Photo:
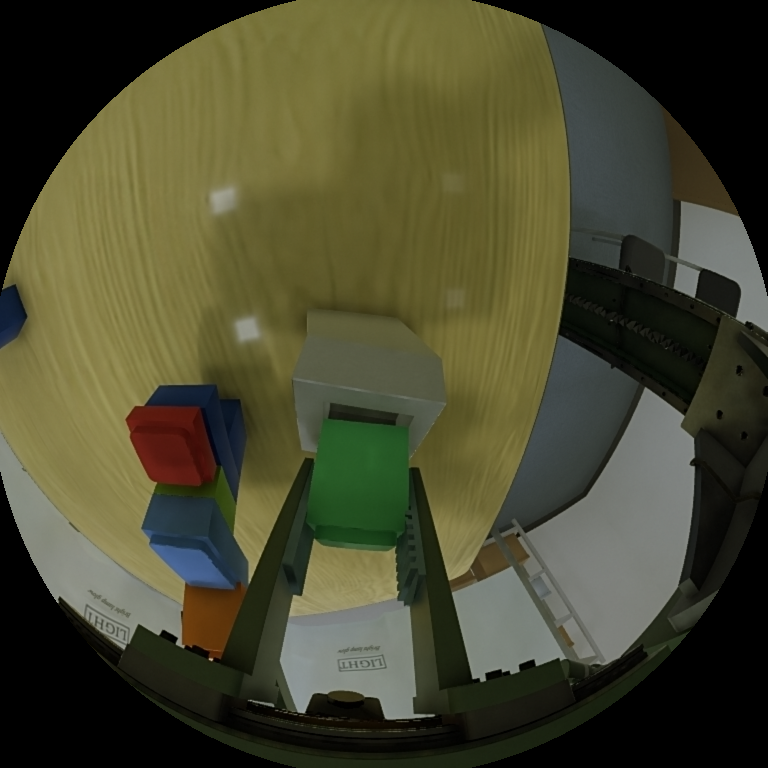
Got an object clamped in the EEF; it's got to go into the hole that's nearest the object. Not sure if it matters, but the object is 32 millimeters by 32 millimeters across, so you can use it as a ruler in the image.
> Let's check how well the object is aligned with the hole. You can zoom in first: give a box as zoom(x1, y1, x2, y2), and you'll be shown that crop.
zoom(230, 340, 500, 610)
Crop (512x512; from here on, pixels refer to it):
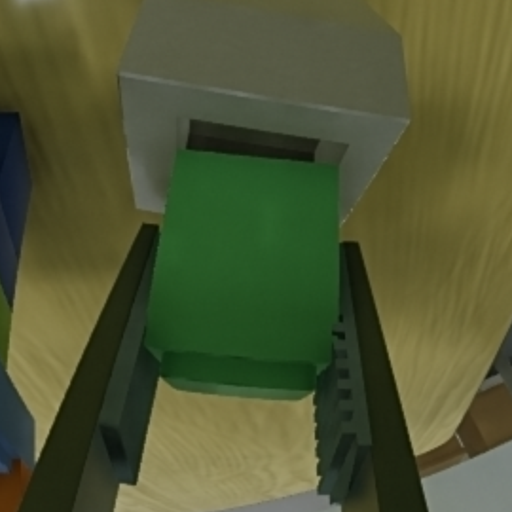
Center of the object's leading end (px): (254, 193)
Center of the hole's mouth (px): (252, 173)
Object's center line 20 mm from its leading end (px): (246, 279)
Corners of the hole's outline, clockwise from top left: (176, 116), (350, 143), (311, 215), (175, 195)
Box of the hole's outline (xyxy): [175, 116, 350, 215]
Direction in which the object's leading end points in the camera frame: [0.05, -0.77, 0.64]
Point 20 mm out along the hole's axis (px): (243, 259)
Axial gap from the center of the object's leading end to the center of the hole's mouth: 3 mm
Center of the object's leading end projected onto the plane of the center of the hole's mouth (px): (255, 180)

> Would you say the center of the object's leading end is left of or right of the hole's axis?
Right

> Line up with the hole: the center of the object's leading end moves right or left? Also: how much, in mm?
1 mm left

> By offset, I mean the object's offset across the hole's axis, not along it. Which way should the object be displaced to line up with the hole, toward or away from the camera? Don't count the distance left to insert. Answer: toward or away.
toward

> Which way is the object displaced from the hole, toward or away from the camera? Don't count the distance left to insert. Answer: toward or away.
away

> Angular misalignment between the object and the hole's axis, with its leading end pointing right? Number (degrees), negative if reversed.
-0.7
